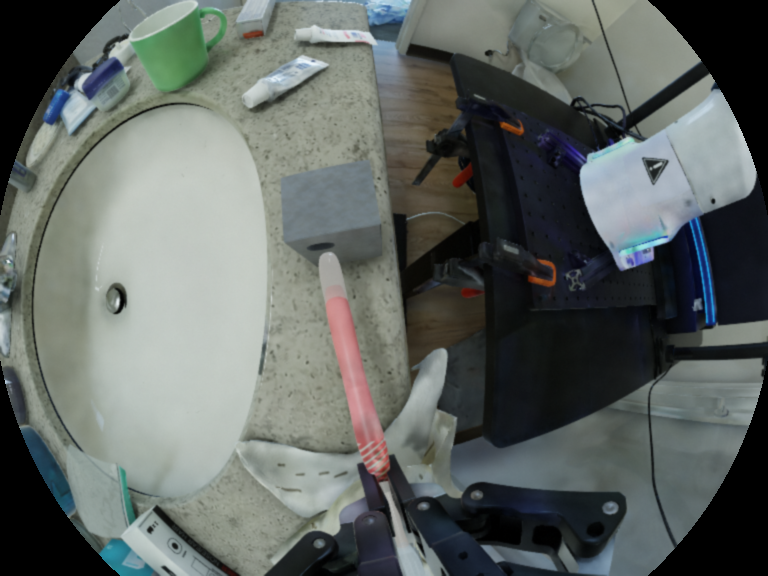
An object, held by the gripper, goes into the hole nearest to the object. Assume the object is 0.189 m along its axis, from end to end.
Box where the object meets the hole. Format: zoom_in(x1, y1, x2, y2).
zoom_in(280, 230, 380, 330)
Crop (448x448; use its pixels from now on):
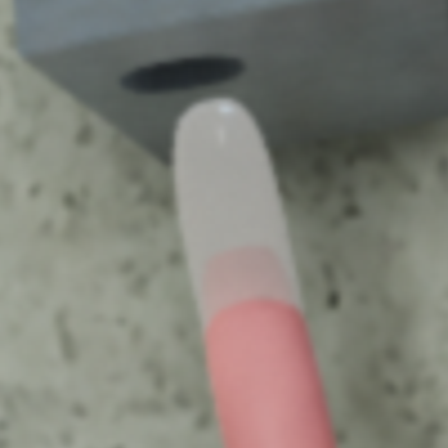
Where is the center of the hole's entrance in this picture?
[182, 75]
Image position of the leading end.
[210, 107]
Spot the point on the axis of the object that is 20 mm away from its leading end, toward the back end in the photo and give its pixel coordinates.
[240, 259]
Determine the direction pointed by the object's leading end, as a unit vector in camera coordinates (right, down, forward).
[-0.25, -0.90, 0.34]
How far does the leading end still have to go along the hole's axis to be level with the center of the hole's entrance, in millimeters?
4.2 mm
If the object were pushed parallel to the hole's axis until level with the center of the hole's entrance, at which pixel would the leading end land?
[206, 74]
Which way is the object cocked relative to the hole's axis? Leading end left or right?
Left
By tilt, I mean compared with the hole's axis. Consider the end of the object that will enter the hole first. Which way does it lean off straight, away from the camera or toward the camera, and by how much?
Away from the camera, 15.1°
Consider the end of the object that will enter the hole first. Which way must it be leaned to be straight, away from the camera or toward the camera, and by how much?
Toward the camera, 15.1°
